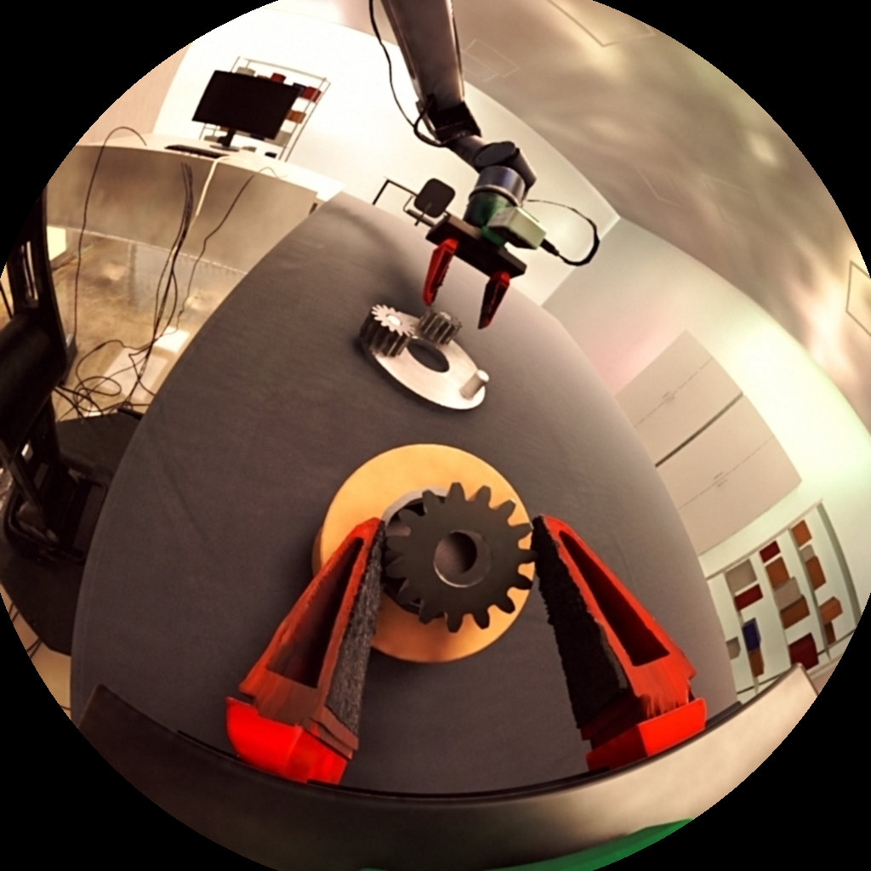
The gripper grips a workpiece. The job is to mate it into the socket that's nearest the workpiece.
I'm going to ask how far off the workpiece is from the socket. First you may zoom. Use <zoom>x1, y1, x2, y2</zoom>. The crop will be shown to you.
<zoom>320, 430, 530, 640</zoom>
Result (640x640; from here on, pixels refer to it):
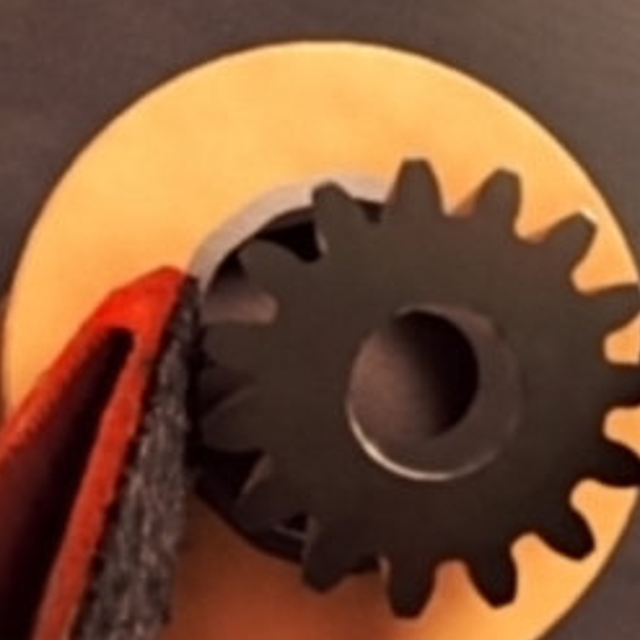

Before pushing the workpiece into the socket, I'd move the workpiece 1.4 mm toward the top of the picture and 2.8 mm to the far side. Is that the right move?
Not yet. That move goes the wrong way. Tilt the workpiece's tail end 4° toward the top of the picture and 17° to the far side, pivoting on its leading end. Shift the workpiece 1.4 mm toward the top of the picture and 2.8 mm to the near side. Then push it straight in.
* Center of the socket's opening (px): (363, 371)
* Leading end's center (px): (412, 375)
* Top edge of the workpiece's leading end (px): (383, 192)
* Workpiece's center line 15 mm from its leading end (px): (425, 384)
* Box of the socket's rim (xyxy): [185, 196, 523, 546]
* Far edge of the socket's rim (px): (522, 344)
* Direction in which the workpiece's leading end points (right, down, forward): [-0.02, 0.31, 0.95]
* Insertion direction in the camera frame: [-0.31, 0.39, 0.87]
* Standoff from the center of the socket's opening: 8.3 mm
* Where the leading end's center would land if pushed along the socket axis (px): (387, 379)
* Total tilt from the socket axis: 18°
